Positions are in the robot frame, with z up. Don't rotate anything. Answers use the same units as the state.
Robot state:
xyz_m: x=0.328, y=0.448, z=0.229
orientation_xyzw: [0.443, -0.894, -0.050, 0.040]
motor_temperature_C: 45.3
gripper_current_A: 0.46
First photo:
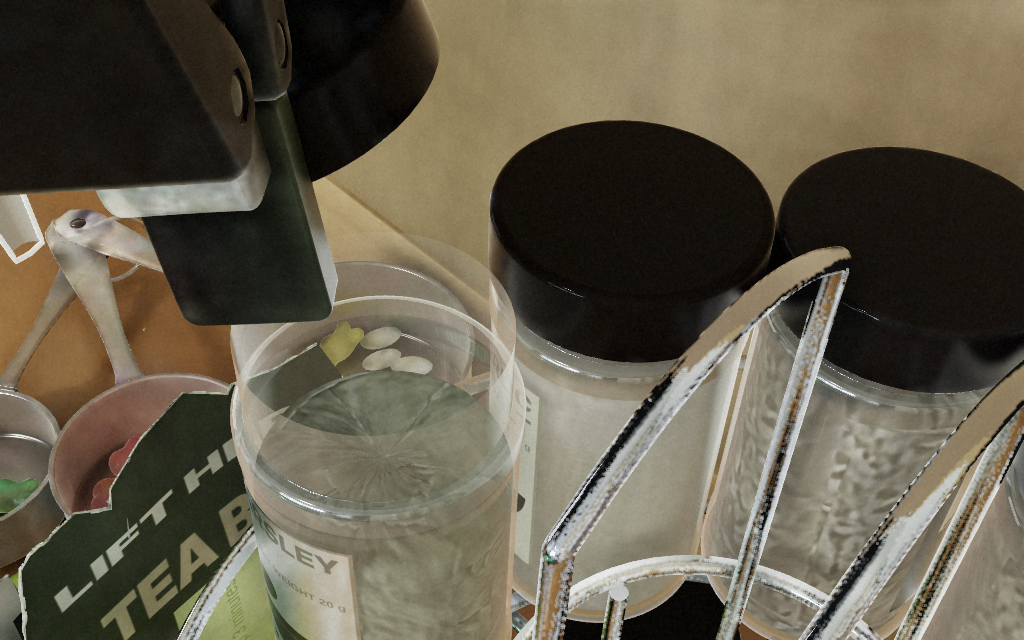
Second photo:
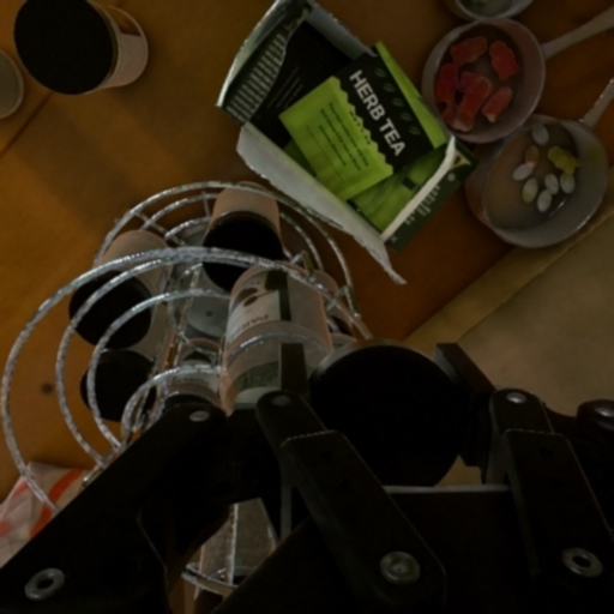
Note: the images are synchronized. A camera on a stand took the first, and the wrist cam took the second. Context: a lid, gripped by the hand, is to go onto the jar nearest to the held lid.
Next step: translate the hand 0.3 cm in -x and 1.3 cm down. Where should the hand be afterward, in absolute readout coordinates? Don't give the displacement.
x=0.325, y=0.448, z=0.216
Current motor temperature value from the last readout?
45.3 C
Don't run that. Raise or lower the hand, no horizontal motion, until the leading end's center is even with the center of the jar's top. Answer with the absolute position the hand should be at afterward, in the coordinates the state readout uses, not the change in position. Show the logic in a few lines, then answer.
Now at x=0.328, y=0.448, z=0.229
Move by x=0.000, y=0.000, z=-0.034
x: 0.328 + 0.000 = 0.328
y: 0.448 + 0.000 = 0.448
z: 0.229 - 0.034 = 0.195
So: x=0.328, y=0.448, z=0.195
